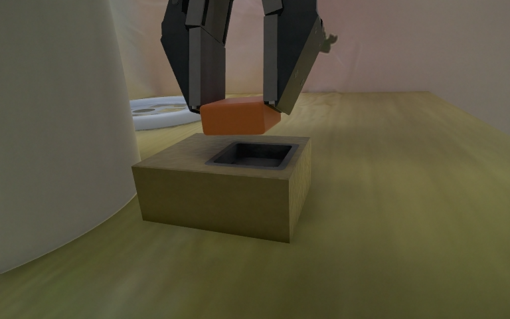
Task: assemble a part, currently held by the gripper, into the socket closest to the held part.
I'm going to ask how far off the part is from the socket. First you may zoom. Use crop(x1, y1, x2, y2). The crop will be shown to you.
crop(150, 50, 350, 250)
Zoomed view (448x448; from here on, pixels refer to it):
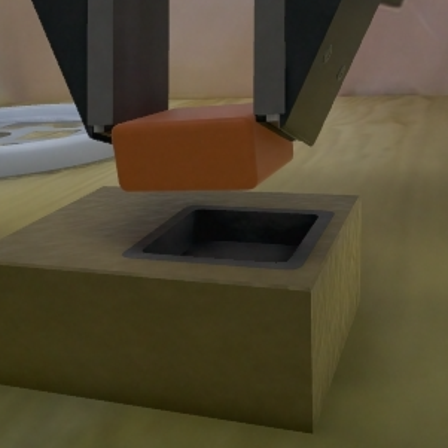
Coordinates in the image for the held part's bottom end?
[211, 177]
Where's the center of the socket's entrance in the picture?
[235, 232]
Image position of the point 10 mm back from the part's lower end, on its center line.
[206, 132]
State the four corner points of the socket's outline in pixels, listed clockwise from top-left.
[138, 252], [195, 208], [320, 214], [287, 263]
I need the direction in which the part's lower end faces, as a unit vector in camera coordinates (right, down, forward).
[0.10, 0.95, 0.30]
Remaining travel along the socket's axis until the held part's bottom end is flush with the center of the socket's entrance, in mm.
14.0 mm
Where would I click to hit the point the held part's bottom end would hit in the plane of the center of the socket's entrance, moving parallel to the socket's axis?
[215, 236]
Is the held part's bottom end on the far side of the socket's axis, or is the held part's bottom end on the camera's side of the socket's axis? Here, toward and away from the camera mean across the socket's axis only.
camera's side
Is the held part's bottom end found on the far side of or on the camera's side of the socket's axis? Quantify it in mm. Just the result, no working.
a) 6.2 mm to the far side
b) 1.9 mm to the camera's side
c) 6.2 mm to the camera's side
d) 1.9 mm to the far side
b
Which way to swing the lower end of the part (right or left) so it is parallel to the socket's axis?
left
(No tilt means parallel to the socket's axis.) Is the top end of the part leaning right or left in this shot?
Left.
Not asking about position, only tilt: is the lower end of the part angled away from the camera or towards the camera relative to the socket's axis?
towards
